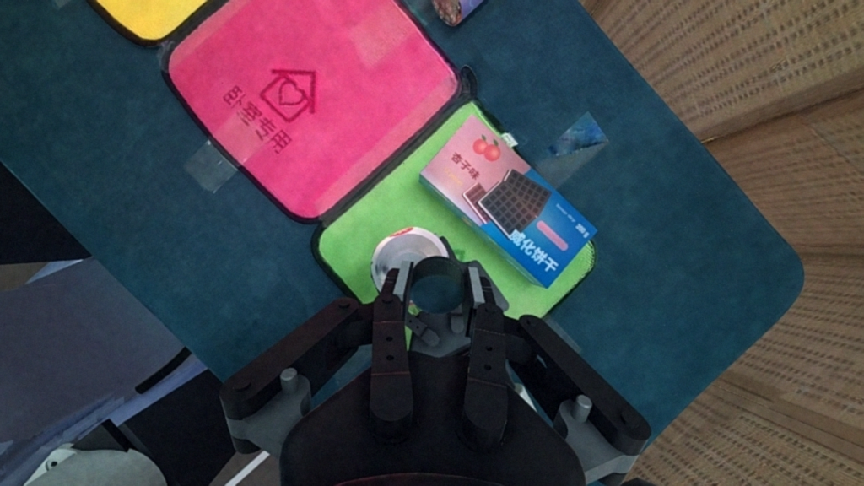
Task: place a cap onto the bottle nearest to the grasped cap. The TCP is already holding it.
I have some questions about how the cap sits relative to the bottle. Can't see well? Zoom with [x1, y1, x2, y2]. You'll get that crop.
[340, 200, 490, 350]
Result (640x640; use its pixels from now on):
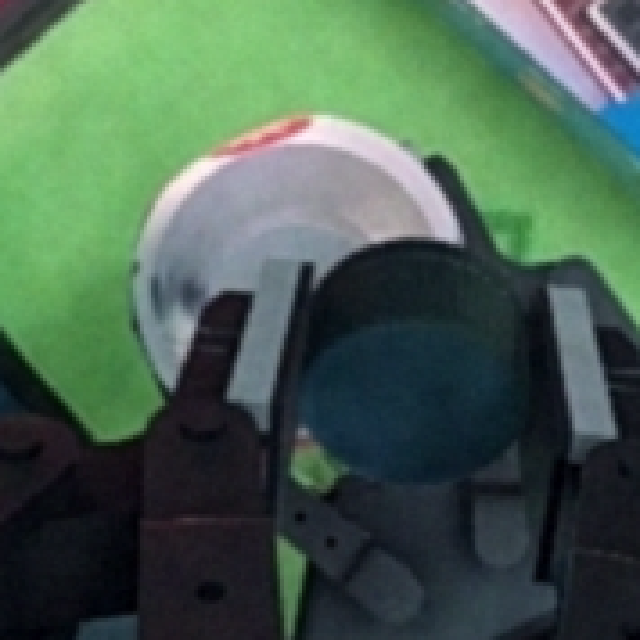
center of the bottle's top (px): (297, 311)
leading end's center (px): (416, 326)
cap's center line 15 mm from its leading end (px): (413, 396)
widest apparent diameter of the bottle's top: 176 px
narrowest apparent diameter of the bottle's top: 172 px
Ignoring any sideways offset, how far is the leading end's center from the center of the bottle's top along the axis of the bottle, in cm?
Hard to tell when looking along the axis: roughly 0.50 to 2.70 cm. A look from the side would settle it.
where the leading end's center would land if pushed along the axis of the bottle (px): (409, 314)
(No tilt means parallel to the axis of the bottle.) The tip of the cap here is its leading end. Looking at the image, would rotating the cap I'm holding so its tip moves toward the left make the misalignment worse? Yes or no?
No
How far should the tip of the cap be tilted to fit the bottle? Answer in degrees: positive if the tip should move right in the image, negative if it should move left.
-5.6°
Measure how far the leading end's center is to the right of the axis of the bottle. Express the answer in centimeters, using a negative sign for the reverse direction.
+1.72
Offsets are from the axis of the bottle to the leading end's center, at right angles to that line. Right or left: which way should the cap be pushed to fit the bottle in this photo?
It should be pushed to the left.
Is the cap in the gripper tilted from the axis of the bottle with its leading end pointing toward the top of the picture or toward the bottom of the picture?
up
